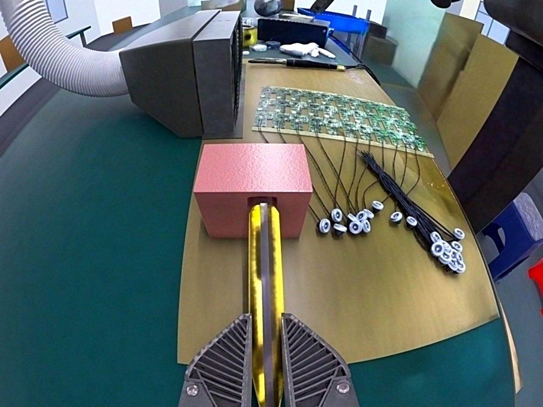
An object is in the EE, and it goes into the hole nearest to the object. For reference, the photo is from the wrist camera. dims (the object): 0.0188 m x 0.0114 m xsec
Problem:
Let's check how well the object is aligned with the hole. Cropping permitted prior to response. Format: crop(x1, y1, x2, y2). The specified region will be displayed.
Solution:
crop(170, 180, 320, 330)
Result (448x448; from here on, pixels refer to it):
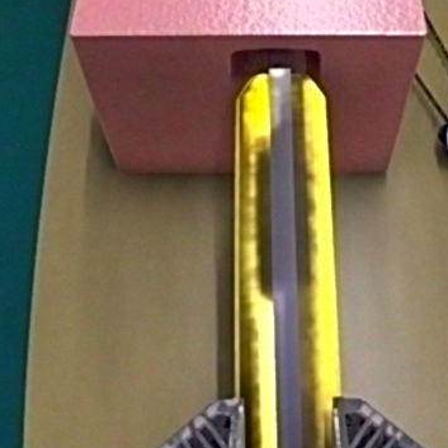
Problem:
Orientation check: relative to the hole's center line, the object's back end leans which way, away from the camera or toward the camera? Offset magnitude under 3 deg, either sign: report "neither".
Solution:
Away
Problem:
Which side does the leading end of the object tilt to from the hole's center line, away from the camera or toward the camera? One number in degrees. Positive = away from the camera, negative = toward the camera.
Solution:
-4
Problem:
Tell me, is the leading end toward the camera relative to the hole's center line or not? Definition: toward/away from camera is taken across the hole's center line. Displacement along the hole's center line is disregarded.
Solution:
Yes
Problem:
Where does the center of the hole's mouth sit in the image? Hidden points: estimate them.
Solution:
(275,67)
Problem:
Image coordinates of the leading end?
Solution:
(280,83)
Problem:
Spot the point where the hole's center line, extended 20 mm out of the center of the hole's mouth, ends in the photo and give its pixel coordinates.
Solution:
(277,142)
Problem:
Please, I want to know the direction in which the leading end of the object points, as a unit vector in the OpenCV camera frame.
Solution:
[-0.03, -0.85, 0.53]
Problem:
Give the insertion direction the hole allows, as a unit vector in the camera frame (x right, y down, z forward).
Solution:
[-0.03, -0.80, 0.59]
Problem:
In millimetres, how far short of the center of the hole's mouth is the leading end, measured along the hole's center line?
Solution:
8.0 mm
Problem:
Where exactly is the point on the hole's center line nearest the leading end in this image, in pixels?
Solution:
(276,96)
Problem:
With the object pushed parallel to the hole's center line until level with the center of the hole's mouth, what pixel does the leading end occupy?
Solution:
(279,54)
